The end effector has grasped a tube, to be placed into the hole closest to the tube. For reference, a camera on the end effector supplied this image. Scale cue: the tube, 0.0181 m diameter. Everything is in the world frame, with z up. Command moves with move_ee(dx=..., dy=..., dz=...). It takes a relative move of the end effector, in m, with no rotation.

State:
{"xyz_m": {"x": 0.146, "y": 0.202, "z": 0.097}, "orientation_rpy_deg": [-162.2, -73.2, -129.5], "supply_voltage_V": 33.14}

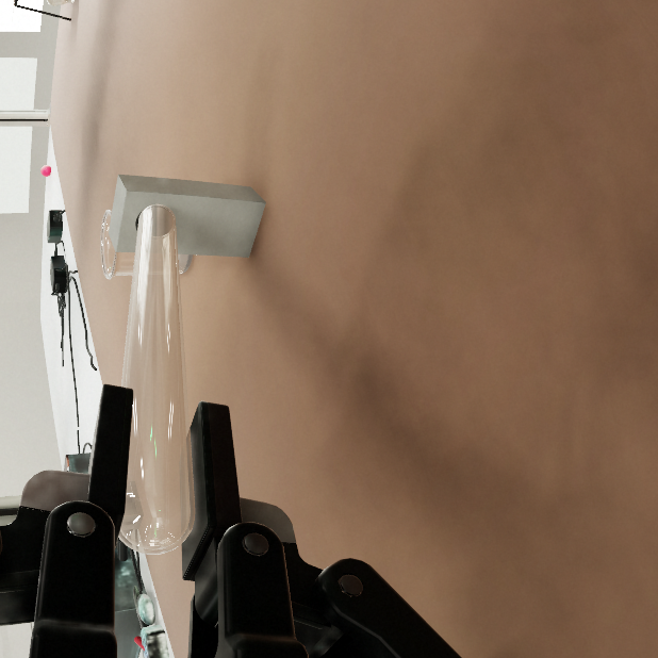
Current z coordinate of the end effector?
0.097
